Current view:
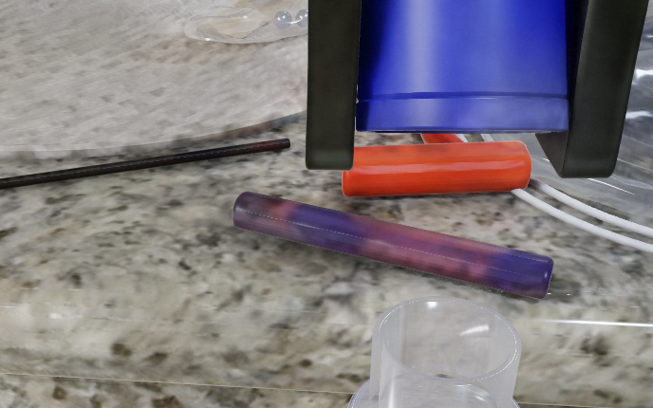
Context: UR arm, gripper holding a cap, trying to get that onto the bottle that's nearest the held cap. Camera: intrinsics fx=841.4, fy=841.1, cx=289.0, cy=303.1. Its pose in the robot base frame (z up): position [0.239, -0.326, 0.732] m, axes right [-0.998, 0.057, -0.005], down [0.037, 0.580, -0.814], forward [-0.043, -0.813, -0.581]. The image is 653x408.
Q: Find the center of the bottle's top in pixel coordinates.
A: [446, 337]
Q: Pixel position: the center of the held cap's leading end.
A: [460, 132]
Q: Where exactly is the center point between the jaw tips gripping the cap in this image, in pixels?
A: [455, 154]
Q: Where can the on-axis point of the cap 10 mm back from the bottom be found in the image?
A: [463, 61]
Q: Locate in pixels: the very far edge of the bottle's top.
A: [451, 295]
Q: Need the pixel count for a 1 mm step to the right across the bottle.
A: 5.9
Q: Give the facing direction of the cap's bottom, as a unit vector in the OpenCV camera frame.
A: [-0.01, 0.98, 0.18]
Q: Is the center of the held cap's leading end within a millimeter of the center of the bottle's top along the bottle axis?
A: no
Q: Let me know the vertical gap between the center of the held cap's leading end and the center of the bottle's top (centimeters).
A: 3.76
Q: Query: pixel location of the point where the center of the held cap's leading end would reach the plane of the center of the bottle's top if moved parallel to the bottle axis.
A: [436, 335]
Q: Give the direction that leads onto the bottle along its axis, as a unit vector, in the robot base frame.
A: [0.00, 0.00, -1.00]
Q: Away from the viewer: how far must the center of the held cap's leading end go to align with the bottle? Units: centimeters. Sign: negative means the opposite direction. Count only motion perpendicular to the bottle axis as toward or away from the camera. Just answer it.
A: -0.02
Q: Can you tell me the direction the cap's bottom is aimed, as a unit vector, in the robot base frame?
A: [0.03, 0.42, -0.91]
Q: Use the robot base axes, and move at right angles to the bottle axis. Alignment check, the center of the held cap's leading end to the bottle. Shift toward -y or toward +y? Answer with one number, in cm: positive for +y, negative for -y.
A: 0.07
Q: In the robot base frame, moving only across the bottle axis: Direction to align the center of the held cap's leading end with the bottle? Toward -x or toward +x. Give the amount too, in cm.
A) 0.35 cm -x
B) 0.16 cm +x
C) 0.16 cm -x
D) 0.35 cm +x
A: C
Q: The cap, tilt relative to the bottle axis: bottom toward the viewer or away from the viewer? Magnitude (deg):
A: 25° toward
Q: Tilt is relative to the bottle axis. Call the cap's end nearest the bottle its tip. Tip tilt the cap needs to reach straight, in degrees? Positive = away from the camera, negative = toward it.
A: +25°
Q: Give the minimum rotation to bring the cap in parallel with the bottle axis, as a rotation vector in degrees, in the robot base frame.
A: [-25, 2, 0]
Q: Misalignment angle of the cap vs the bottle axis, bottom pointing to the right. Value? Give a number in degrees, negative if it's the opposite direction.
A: 5
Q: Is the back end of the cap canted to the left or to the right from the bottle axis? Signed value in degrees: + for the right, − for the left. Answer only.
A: -5
